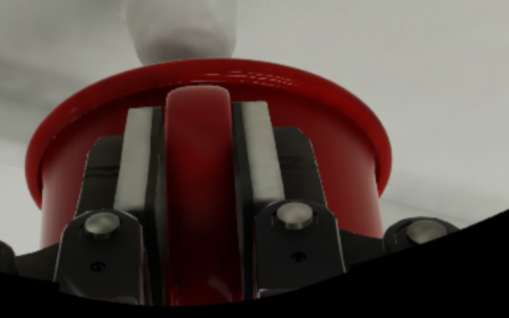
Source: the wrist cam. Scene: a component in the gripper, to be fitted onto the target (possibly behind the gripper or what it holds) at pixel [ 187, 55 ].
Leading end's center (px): (206, 165)
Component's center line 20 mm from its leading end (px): (209, 235)
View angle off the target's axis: 44 degrees
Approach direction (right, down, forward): [-0.07, -0.70, 0.71]
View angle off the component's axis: 57 degrees
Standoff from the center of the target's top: 35 mm
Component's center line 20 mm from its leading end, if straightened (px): (214, 229)
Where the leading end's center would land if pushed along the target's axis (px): (195, 69)
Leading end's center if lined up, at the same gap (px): (198, 151)
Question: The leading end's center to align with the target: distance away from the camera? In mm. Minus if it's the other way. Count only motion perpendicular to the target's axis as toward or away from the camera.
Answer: -6
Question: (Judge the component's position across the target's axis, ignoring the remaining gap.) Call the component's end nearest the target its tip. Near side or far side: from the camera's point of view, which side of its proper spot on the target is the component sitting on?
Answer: Far side
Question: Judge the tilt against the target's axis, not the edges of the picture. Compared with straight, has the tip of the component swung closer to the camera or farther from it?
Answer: closer
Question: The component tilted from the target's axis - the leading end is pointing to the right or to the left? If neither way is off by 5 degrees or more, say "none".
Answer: none
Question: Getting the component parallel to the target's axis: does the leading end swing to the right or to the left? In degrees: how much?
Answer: 4 degrees left
